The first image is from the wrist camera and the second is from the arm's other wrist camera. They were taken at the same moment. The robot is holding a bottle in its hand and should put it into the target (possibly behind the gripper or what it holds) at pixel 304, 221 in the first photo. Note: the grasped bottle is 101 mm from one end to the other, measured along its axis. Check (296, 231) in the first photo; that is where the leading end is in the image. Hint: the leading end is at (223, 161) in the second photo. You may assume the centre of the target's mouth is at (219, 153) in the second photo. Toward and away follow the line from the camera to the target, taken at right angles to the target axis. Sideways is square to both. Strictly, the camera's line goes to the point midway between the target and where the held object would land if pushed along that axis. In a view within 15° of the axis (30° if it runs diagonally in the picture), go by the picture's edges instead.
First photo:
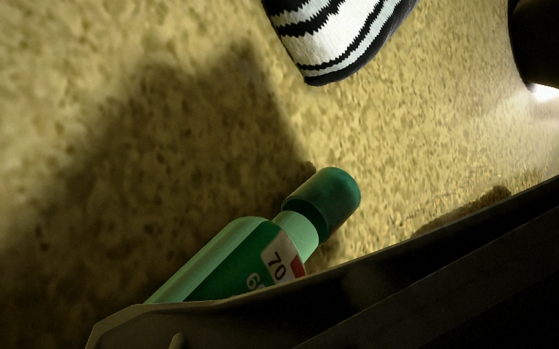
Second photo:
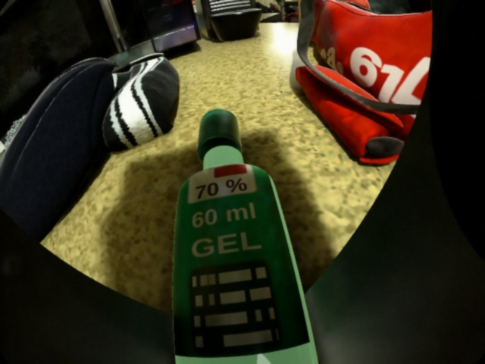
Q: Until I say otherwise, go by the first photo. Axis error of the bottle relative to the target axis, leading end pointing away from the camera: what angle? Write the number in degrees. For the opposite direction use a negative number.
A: 1
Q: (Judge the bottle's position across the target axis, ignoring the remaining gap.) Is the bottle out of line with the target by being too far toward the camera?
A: No
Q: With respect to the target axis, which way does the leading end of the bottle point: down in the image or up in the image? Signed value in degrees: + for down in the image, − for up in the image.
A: -3
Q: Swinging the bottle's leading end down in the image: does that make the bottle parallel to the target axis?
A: yes
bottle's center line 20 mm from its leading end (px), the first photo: (267, 264)
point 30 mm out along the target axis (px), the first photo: (256, 267)
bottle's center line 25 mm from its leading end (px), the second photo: (227, 203)
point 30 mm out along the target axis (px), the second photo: (220, 204)
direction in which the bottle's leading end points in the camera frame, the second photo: [-0.12, -0.73, 0.67]
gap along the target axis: 4.8 mm
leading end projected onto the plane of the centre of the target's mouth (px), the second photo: (223, 154)
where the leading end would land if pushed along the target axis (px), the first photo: (303, 225)
